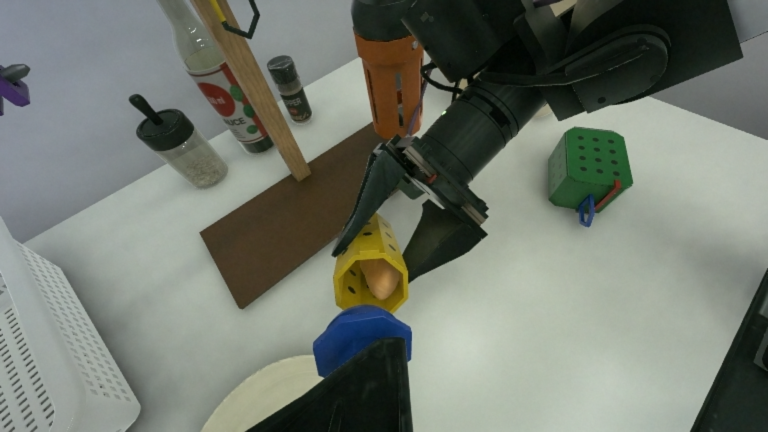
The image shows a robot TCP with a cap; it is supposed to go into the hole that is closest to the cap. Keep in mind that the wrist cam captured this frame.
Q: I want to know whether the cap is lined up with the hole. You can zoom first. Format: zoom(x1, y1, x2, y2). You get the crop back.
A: zoom(280, 220, 450, 390)
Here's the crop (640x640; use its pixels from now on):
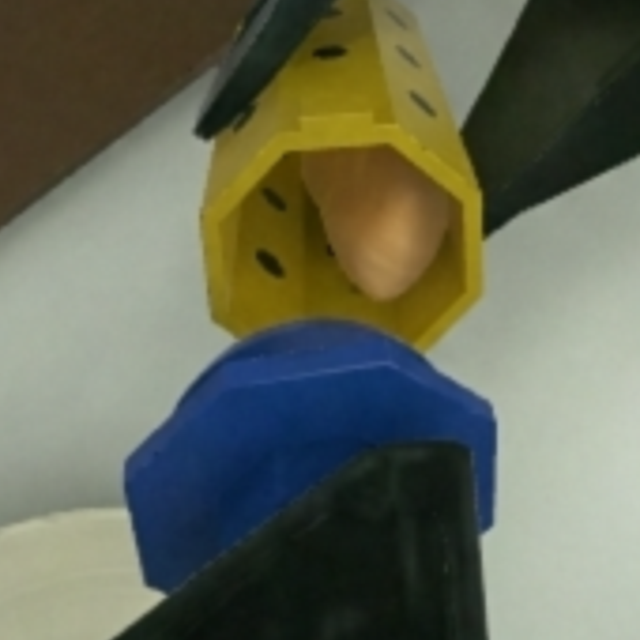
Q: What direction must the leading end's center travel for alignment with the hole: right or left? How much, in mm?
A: 6 mm right
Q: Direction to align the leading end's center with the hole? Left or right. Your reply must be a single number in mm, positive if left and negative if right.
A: -6
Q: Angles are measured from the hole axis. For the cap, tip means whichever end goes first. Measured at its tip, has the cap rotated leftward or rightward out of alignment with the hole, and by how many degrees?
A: Leftward, 4°
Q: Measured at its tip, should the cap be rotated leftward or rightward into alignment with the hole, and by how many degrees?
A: Rightward, 4°
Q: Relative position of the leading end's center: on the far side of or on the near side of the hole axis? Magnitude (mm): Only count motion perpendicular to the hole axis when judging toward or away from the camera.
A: 7 mm to the far side
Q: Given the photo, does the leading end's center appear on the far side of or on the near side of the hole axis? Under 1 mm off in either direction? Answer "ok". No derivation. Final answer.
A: Far side
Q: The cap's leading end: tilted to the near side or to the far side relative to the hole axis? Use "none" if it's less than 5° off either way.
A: Near side
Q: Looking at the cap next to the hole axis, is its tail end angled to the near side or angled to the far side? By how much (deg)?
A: 10° to the far side
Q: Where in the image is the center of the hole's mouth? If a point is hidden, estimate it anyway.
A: (344, 258)
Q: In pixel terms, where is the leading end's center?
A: (308, 411)
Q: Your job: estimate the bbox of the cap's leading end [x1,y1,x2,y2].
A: [177, 313, 434, 500]
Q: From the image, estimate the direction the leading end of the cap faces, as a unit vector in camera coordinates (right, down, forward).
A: [-0.17, -0.43, 0.89]
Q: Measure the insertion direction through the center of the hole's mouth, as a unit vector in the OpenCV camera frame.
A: [-0.09, -0.27, 0.96]
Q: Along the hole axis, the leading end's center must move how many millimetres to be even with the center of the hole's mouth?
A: 28 mm
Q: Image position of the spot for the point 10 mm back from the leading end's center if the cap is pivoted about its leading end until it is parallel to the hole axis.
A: (309, 463)
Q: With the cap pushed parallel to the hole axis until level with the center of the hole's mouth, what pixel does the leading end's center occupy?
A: (307, 297)
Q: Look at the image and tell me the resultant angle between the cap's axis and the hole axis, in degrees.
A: 11
